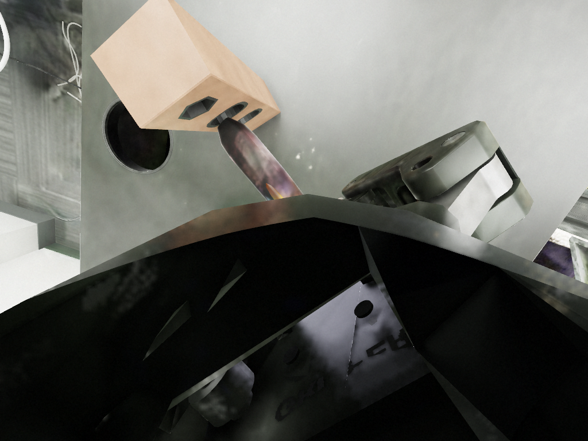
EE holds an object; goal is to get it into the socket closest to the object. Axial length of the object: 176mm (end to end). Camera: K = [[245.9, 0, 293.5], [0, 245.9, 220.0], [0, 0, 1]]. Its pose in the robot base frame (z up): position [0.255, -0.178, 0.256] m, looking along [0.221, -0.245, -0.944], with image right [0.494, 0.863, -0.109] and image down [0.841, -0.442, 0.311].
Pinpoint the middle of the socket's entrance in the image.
(227, 115)
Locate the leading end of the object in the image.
(224, 123)
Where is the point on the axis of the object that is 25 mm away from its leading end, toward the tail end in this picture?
(248, 154)
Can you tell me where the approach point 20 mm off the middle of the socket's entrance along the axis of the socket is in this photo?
(244, 144)
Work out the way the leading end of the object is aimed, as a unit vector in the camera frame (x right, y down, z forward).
[-0.62, -0.79, -0.04]
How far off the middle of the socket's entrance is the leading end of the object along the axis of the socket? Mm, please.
2.0 mm
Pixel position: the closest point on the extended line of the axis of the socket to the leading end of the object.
(229, 118)
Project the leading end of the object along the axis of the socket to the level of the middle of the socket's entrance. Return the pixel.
(222, 120)
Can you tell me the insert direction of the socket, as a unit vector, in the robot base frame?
[-1.00, 0.00, 0.00]
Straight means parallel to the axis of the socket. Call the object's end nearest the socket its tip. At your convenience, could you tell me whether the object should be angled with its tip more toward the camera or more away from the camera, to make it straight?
Toward
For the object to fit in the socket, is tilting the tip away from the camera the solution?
No
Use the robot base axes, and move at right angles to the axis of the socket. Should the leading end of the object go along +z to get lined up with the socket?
Yes
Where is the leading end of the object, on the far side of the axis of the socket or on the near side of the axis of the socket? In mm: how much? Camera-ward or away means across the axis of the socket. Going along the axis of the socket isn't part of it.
Hard to tell from this view: somewhere between 2.0 mm to the far side and 12.0 mm to the far side. I'd look again from closer, or from another side.
